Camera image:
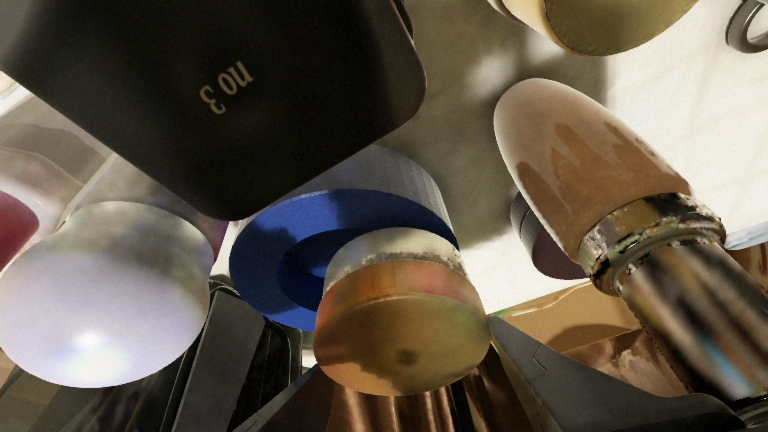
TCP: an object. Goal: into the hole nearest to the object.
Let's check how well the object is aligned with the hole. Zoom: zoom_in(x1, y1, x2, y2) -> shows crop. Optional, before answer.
zoom_in(190, 42, 580, 432)
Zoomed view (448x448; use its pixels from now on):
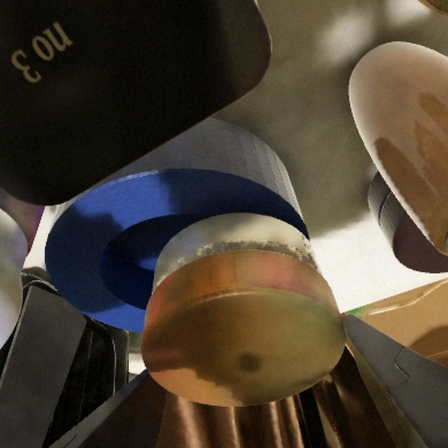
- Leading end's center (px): (236, 274)
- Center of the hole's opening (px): (182, 270)
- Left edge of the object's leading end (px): (155, 279)
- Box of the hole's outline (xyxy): [99, 214, 261, 314]
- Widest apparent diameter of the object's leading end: 161 px
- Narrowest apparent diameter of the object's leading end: 112 px
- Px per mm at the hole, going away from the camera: 1.4
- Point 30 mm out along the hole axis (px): (184, 332)
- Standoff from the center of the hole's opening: 9.0 mm
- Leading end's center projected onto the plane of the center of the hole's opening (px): (233, 257)
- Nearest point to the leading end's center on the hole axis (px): (183, 287)
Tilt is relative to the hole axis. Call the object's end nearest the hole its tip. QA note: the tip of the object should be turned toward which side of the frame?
Left
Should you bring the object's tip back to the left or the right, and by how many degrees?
The left, 2°
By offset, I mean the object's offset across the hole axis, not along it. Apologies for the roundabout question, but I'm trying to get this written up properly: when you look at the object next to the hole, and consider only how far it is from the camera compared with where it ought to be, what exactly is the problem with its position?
It's too close to the camera
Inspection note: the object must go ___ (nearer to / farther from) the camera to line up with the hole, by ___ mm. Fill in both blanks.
Farther from, 5.8 mm
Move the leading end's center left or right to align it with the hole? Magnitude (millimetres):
23.1 mm left
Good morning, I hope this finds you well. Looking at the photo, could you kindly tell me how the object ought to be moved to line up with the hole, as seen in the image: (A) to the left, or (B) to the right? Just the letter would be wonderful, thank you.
A
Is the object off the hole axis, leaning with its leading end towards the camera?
No
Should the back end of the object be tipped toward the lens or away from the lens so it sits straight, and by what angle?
Away from the lens, 7°
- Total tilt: 7°
